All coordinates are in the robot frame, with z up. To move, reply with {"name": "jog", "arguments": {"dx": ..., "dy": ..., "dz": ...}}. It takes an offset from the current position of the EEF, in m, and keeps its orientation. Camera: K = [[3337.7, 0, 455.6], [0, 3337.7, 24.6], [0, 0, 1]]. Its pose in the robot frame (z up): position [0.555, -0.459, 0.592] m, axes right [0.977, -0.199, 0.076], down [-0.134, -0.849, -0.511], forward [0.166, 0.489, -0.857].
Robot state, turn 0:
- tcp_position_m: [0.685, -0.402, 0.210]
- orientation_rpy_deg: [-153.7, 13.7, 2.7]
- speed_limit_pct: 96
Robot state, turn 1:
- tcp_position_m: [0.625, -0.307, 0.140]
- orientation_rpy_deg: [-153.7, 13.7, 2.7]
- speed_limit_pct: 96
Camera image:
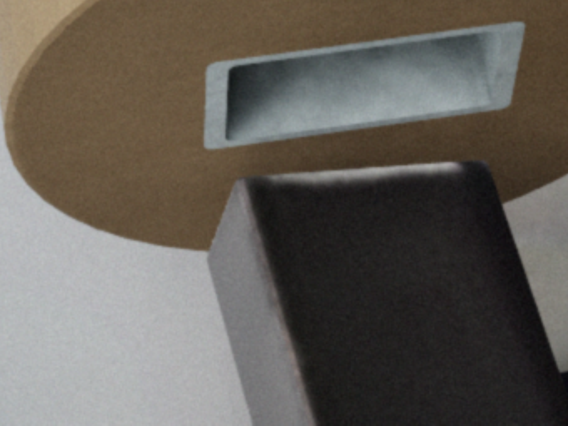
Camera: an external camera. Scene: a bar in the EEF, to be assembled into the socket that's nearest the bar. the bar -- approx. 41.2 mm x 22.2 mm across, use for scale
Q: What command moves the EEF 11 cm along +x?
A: {"name": "jog", "arguments": {"dx": 0.110, "dy": 0.000, "dz": 0.000}}
